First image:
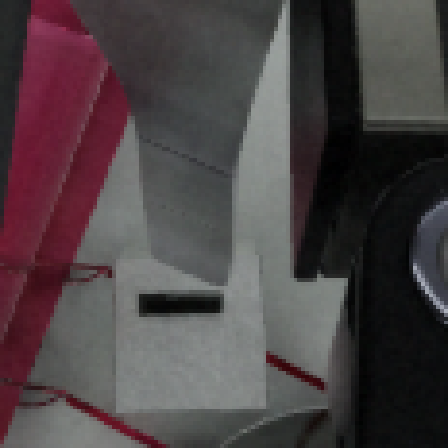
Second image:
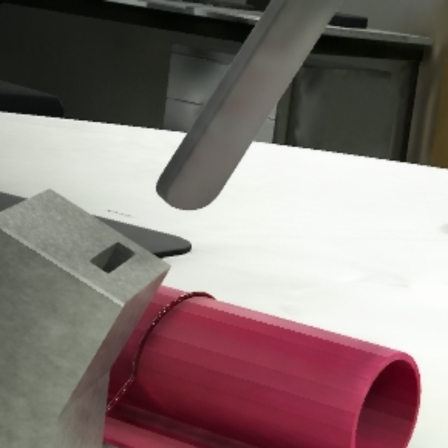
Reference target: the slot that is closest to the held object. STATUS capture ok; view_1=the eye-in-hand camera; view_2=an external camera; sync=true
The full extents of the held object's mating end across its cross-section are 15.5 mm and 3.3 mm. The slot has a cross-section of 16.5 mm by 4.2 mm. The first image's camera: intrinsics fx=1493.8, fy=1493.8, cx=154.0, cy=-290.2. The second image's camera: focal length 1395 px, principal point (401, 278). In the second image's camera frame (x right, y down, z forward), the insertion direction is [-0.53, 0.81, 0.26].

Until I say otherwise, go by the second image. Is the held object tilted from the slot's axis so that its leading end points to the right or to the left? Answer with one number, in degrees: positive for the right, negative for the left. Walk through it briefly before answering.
Leading end at (177, 204)
30 mm back along its center line: (269, 62)
If it were straight, that would be at (263, 59)
The difference has a component of 7.2 px to the right
At about 5.96 px/mm, that's 7.2 / 5.96 = 1.2 mm
Its rear end leans asin(1.2 / 30) = 2° that way, so its leading end points to the left
So: -2
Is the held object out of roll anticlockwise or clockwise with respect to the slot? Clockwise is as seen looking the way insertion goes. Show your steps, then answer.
Across its leading end, its midline runs from (171, 199) to (183, 210)
Matched to the slot, that would run from (169, 199) to (185, 210)
So it's rolled about 25° clockwise
So: clockwise
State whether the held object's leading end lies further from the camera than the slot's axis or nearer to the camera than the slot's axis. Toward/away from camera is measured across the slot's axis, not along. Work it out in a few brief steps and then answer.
Leading end at (177, 204), slot at (113, 257)
Gap along the axis ≈ 15.5 mm
Pushed straight in, it lands at (135, 276)
Its miss has a component of 5.7 px nearer to the camera
Scale that way ≈ 1.96 px/mm
Offset = 5.7 / 1.96 = 2.9 mm
So: nearer
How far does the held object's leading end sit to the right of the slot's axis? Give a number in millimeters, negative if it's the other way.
5.0
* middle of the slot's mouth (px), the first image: (180, 302)
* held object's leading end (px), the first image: (190, 265)
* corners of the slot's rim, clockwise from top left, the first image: (137, 292), (222, 289), (223, 313), (138, 315)
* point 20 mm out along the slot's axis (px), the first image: (180, 295)
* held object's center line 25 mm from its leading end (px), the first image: (188, 246)
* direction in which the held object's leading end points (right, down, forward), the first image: [0.03, 0.46, 0.89]
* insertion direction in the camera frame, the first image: [0.02, 0.42, 0.91]
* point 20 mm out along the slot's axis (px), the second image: (167, 164)
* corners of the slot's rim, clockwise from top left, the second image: (88, 261), (117, 241), (136, 253), (108, 274)
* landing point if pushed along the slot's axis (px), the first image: (190, 272)
